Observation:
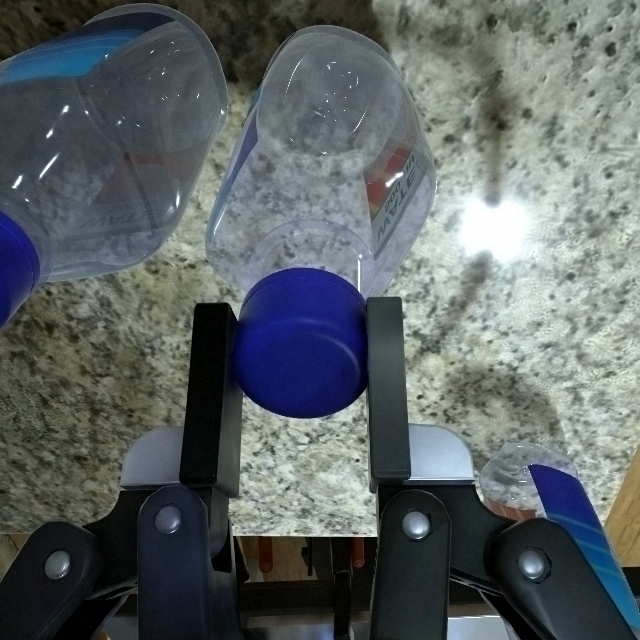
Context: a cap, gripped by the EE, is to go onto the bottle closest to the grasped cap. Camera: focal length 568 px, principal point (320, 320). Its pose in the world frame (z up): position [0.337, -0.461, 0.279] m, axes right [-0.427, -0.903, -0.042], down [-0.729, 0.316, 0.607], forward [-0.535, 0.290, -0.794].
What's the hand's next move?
Move the cap 1 mm to the right and 2 mm nearer to the camera. Then push it straight on.
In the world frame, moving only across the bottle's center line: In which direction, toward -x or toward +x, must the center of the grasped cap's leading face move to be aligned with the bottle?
+x
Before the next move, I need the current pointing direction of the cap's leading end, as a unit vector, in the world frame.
[0.02, 0.00, -1.00]
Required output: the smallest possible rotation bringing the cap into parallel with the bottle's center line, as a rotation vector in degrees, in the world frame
[0, 1, 0]
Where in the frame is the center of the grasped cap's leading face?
(305, 322)
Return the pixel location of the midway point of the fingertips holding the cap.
(303, 317)
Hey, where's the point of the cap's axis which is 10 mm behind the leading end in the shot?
(303, 350)
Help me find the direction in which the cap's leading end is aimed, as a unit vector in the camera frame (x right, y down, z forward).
[0.03, -0.62, 0.79]
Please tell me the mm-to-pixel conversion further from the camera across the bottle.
3.4
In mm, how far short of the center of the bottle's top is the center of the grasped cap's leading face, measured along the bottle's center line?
2 mm
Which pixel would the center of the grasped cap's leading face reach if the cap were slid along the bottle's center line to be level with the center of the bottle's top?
(305, 317)
